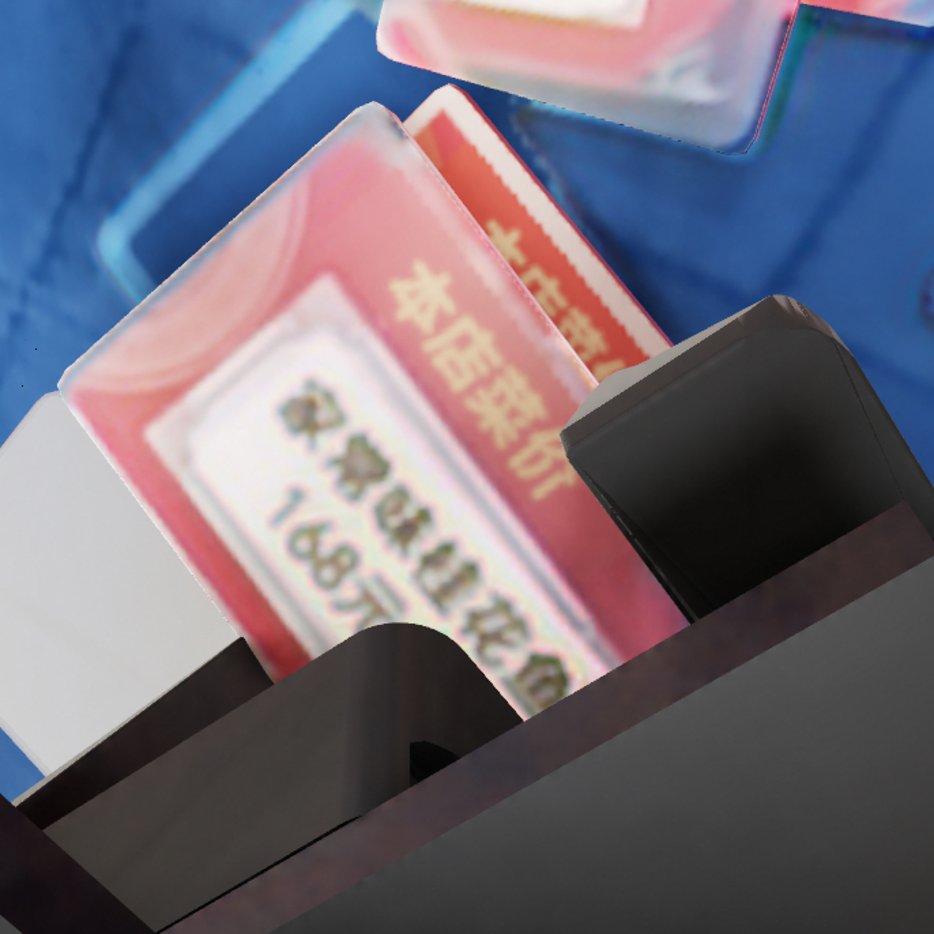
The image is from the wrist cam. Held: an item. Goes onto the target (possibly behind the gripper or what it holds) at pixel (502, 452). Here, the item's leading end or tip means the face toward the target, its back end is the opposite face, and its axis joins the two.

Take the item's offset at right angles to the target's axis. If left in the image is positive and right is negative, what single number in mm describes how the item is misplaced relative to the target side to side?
+1 mm
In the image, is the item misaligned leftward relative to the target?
Yes
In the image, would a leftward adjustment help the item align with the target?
No
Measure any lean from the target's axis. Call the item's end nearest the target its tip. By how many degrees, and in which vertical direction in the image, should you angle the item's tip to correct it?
6° up
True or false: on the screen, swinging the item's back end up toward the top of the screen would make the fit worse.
True
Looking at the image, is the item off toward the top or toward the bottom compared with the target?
It's off toward the bottom of the image.
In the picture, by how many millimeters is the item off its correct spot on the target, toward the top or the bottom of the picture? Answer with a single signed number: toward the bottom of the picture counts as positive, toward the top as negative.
+4 mm
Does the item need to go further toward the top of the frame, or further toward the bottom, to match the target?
Further toward the top
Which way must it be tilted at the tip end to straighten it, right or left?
right
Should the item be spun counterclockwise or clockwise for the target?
Counterclockwise
